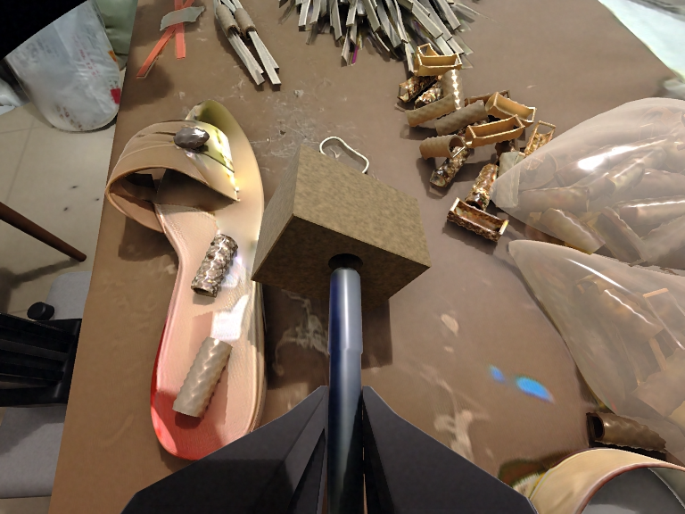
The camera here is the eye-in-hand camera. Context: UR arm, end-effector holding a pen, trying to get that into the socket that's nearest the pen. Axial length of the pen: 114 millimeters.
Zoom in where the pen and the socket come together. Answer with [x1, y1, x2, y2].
[260, 180, 440, 360]
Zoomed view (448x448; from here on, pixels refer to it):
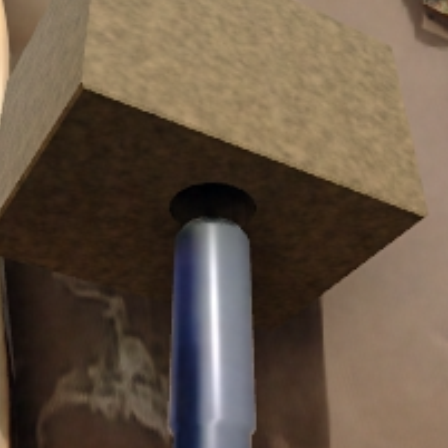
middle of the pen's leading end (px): [212, 230]
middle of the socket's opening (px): [212, 209]
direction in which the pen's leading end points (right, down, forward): [0.00, -0.85, 0.52]
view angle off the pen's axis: 61°
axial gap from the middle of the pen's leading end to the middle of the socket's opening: 1.7 mm
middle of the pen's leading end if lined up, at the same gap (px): [213, 217]
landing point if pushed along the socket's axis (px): [211, 221]
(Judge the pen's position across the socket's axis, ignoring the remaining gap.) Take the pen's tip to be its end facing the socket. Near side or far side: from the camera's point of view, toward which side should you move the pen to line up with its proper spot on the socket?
Near side
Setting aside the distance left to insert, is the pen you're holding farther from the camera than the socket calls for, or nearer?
Farther
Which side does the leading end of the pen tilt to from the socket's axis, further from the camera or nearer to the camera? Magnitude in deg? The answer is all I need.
6° nearer
